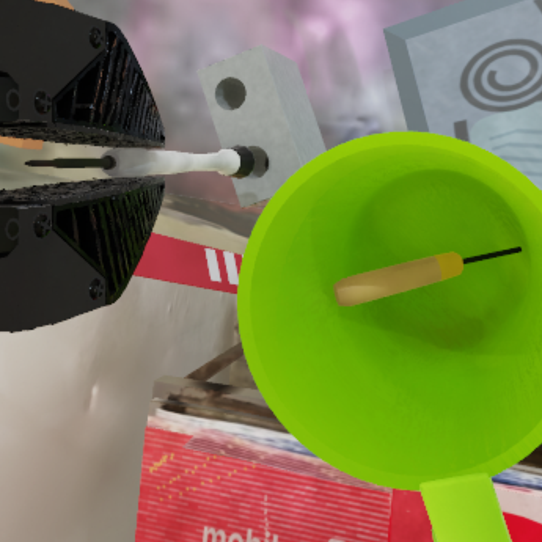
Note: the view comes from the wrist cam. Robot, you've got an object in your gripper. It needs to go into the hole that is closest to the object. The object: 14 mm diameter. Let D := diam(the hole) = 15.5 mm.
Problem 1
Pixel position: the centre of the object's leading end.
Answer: (240, 161)

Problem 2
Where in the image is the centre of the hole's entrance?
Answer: (253, 162)

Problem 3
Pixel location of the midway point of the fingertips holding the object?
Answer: (150, 162)

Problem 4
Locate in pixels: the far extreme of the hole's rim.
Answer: (237, 161)

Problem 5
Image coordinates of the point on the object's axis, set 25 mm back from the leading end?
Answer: (215, 162)

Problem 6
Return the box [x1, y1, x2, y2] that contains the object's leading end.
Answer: [224, 145, 256, 178]

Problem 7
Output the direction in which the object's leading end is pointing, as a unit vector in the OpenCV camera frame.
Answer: [0.18, 0.00, 0.98]

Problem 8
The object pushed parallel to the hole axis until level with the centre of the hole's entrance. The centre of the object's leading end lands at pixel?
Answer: (262, 162)

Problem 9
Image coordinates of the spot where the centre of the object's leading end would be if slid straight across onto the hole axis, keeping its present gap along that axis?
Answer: (230, 161)

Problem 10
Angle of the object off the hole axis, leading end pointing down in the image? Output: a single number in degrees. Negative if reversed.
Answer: -1

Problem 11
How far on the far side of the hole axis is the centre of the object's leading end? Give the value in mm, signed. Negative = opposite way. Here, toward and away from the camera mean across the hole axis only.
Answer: -4.5

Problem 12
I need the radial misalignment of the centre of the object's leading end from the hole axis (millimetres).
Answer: 4.5
